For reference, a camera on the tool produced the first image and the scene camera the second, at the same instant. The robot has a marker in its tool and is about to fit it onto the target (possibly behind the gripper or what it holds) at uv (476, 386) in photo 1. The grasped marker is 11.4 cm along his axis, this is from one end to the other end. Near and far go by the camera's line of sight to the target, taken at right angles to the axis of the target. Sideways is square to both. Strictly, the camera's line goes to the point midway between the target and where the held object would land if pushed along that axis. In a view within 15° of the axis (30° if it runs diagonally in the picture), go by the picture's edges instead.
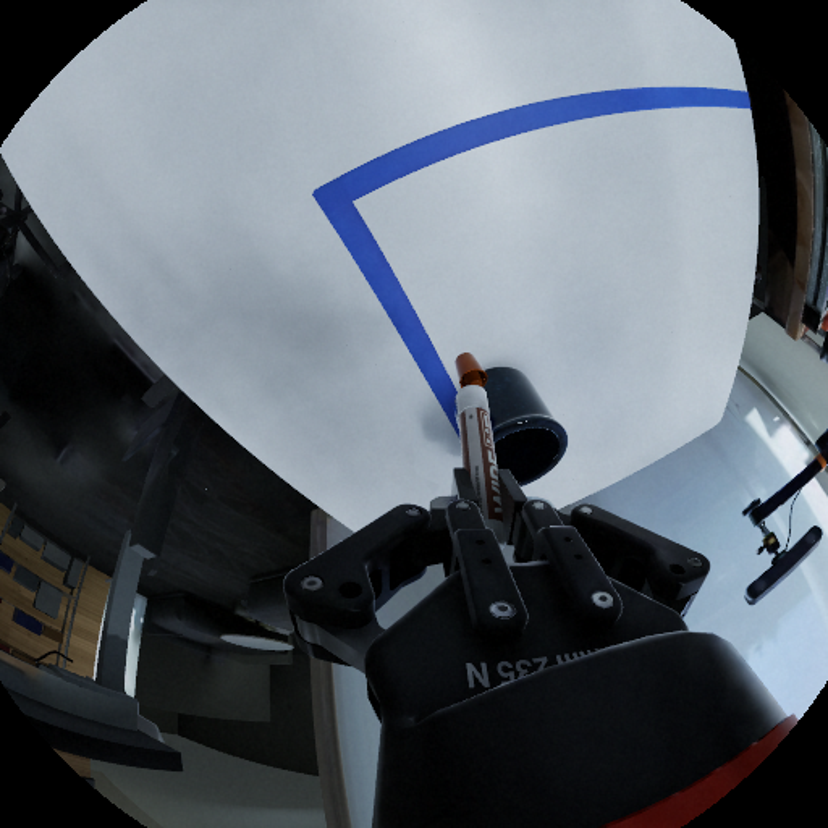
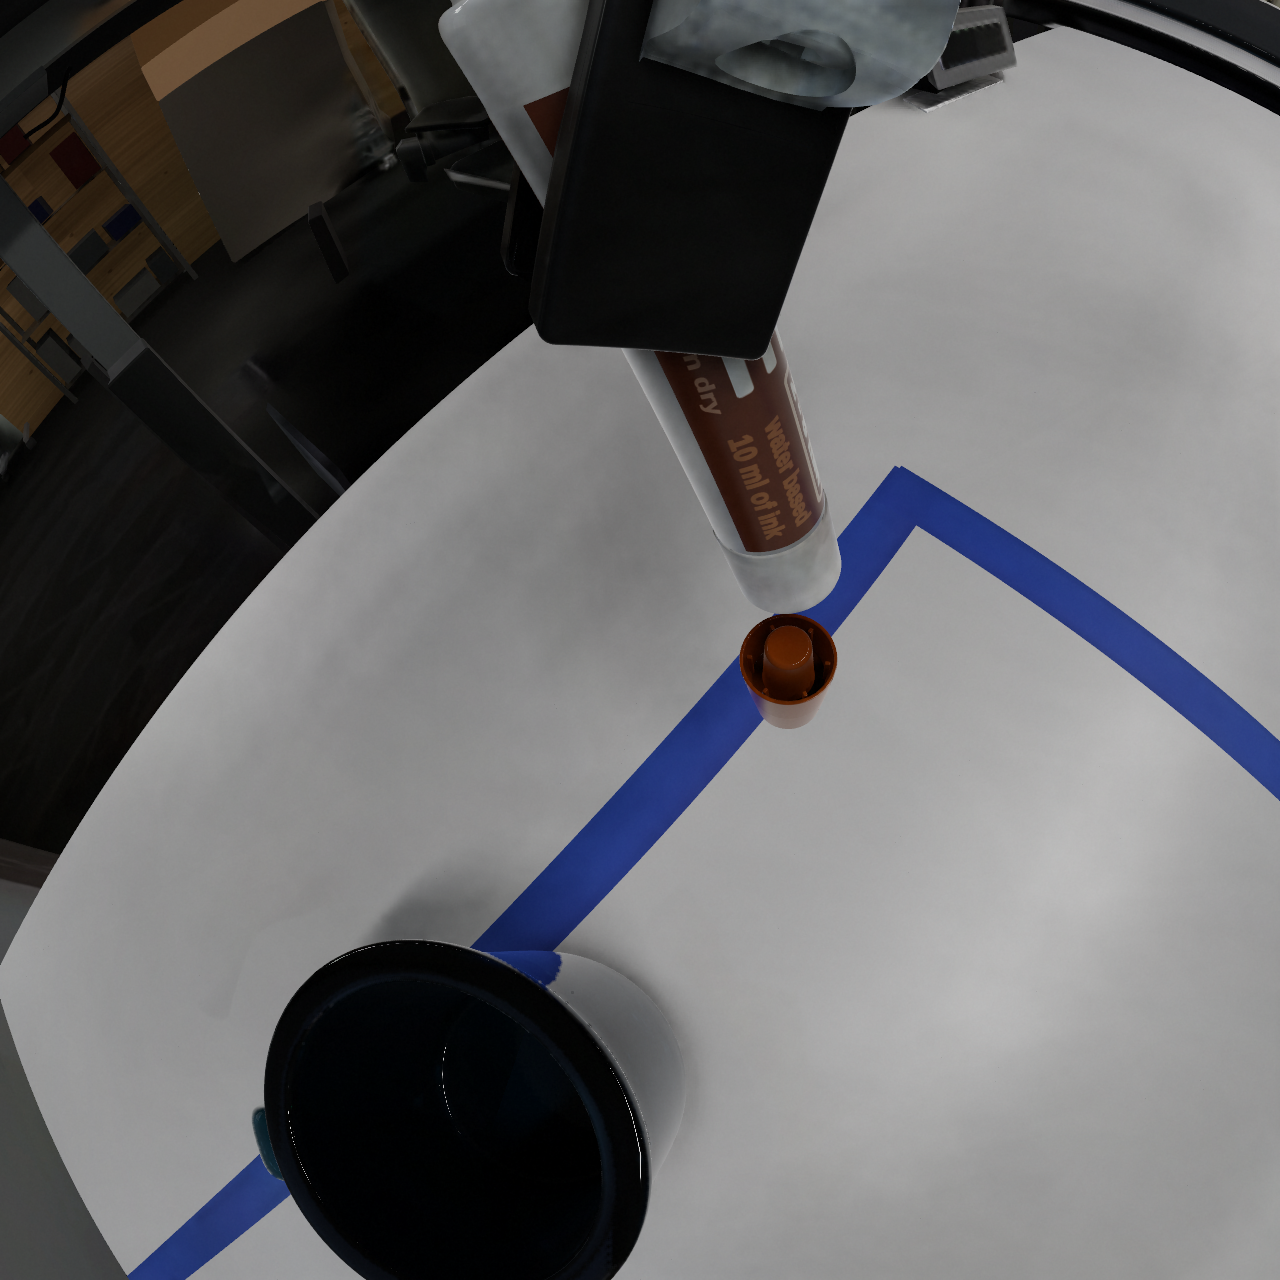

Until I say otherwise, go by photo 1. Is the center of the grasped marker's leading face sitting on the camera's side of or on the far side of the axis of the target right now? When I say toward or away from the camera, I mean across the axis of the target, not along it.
Camera's side
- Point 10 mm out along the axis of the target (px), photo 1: (480, 396)
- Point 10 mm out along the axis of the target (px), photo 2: (787, 621)
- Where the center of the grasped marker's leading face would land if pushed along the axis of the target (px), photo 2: (789, 605)
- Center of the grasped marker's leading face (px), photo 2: (789, 569)

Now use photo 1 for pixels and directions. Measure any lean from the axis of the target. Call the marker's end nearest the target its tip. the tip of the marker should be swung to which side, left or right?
left

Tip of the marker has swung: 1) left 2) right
2
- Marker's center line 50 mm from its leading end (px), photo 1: (479, 468)
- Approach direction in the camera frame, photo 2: [0.21, 0.41, 0.89]
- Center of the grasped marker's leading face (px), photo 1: (471, 395)

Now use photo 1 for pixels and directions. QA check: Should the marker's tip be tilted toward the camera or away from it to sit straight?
The tip should be tilted 3.5° away from the camera.

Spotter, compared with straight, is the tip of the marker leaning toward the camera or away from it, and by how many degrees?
Toward the camera, 3.5°
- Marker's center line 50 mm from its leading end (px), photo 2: (694, 323)
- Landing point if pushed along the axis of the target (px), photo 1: (465, 381)
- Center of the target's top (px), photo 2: (788, 645)
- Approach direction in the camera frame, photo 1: [-0.13, -0.67, 0.73]

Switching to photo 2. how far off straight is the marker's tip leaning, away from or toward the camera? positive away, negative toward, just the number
-4.2°

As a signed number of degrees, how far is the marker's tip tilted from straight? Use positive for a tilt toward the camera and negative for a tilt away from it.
+4.2°
